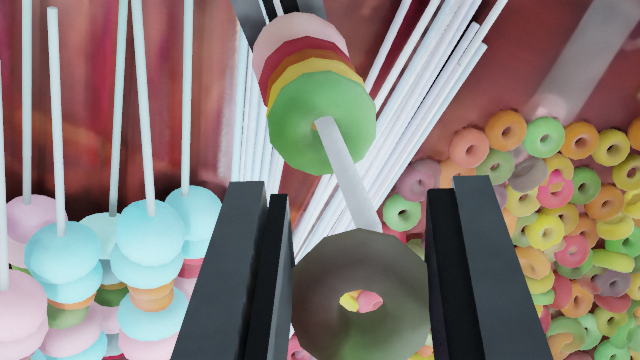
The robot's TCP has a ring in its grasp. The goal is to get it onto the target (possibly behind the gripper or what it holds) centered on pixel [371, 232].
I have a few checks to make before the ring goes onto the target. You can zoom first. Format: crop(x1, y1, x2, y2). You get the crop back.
crop(240, 150, 440, 350)
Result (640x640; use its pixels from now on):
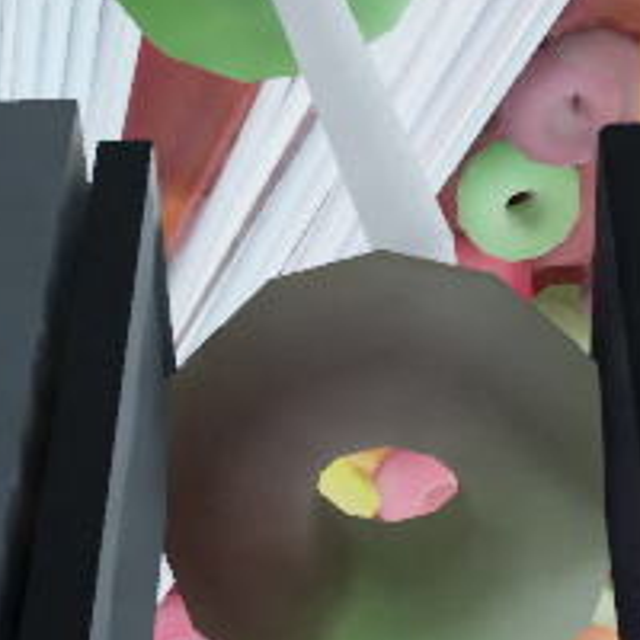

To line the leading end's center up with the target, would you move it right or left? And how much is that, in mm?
Right, 3.8 mm

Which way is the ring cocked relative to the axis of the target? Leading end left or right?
Right

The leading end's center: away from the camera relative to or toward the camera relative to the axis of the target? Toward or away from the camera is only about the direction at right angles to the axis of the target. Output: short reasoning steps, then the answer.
Leading end at [387, 433], target at [421, 262]
Gap along the axis ≈ 4.6 mm
Pushed straight on, it lands at [361, 365]
Its miss has a component of 71.7 px away from the camera
Scale that way ≈ 19.85 px/mm
Offset = 71.7 / 19.85 = 3.6 mm
Answer: Away

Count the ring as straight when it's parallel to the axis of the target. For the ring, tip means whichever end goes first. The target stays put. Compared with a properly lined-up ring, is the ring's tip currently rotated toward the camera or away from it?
The tip is rotated 12° away from the camera.

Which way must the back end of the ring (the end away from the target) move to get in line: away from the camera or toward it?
Away from the camera

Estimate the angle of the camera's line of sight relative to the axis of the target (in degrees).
37°

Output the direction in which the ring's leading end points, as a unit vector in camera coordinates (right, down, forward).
[0.05, -0.37, 0.93]
